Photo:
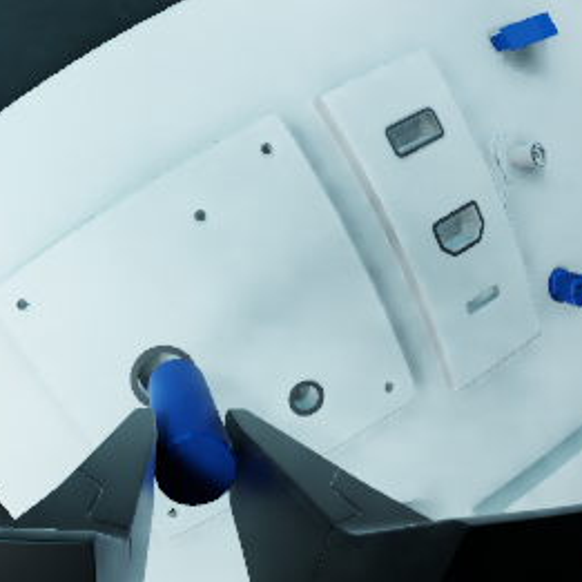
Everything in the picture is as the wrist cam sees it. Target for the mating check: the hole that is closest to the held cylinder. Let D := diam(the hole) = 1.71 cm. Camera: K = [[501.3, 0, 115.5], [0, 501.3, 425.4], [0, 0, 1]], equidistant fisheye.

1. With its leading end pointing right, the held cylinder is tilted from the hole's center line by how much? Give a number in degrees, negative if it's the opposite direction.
0

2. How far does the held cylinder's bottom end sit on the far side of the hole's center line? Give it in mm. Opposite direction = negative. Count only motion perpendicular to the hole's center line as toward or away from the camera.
-4

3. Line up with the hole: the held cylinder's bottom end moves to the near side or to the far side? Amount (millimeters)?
far side, 4 mm

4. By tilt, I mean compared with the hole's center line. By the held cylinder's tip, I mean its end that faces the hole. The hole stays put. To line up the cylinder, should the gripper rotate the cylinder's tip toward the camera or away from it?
Rotate the tip 2° away from the camera.

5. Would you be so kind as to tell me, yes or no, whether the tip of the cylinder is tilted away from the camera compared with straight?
No

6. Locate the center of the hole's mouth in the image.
(164, 378)

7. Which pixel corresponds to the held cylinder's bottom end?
(177, 385)

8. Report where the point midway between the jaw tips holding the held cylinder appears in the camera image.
(181, 431)

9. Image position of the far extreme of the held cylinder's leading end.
(181, 411)

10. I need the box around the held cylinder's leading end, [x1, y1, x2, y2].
[148, 358, 205, 412]

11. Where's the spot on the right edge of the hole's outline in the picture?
(190, 374)

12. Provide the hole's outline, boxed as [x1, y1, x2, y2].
[137, 353, 190, 403]

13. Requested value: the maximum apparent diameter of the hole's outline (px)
53 px

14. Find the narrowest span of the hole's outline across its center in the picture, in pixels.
50 px

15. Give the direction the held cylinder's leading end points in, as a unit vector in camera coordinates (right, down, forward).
[0.04, -0.41, 0.91]

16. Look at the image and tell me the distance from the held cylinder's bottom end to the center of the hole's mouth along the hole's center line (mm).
21 mm

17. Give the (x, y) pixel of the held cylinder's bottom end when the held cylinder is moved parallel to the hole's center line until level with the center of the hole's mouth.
(172, 365)

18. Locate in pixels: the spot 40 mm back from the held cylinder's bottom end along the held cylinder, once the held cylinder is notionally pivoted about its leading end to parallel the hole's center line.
(190, 445)
